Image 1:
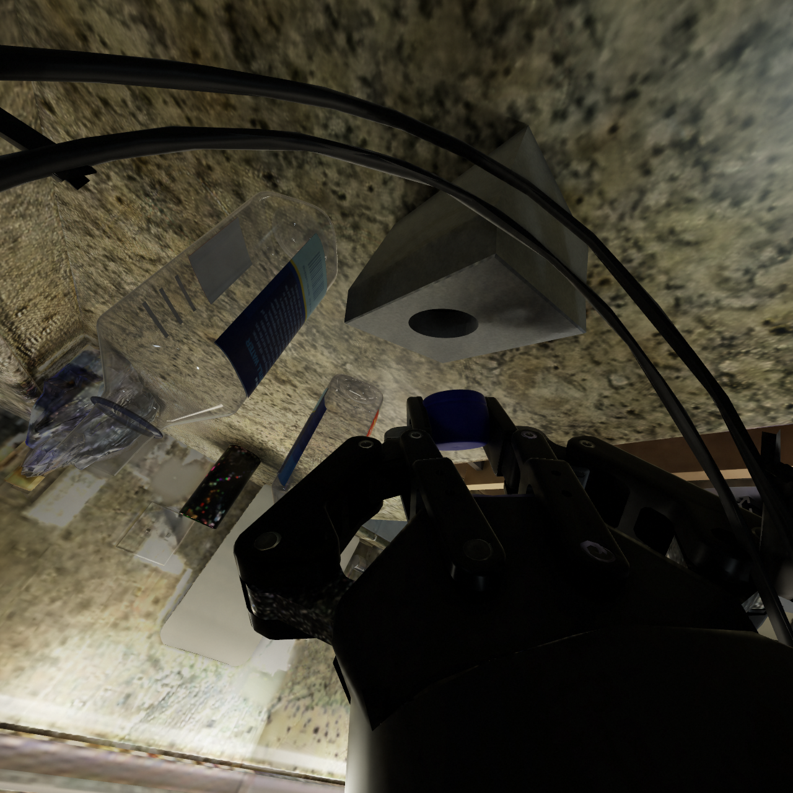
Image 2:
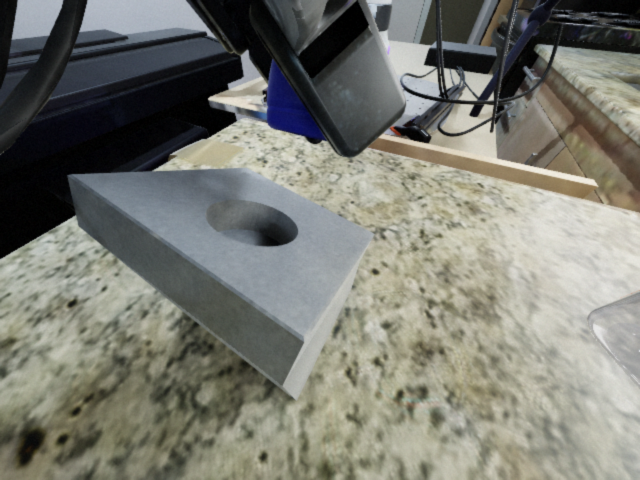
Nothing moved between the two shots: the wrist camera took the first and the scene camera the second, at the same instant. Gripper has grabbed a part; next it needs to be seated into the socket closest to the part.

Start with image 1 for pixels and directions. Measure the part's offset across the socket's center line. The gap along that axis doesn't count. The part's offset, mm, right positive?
6.7 mm

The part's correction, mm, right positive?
-6.7 mm

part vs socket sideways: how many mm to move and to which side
6.7 mm, left

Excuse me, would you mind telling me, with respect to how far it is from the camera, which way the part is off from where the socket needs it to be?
Too far from the camera

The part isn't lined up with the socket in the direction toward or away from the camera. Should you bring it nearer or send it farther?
Nearer

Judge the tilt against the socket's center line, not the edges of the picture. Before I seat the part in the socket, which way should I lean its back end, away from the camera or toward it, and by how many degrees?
Away from the camera, by 5.2 degrees.

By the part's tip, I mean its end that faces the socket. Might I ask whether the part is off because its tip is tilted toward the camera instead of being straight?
No

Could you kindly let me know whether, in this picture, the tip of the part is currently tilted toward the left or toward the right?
The tip is tilted toward the left.
